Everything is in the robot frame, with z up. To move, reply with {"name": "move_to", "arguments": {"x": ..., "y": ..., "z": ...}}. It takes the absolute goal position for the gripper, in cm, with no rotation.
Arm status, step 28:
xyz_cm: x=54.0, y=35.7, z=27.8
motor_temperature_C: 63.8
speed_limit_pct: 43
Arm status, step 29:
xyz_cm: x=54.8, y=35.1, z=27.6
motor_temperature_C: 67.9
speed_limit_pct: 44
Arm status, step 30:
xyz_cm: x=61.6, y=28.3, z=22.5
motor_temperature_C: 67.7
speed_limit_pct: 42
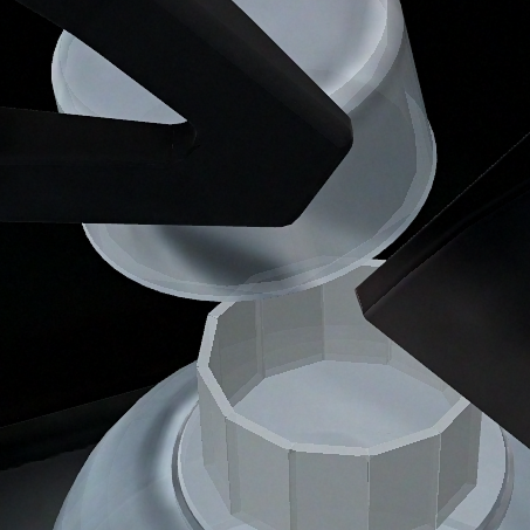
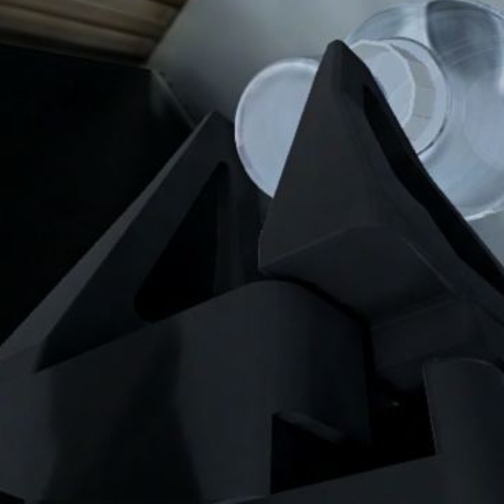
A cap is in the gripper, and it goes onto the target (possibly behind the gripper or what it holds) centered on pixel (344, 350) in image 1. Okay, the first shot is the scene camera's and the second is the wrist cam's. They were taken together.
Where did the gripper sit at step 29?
x=54.8, y=35.1, z=27.6
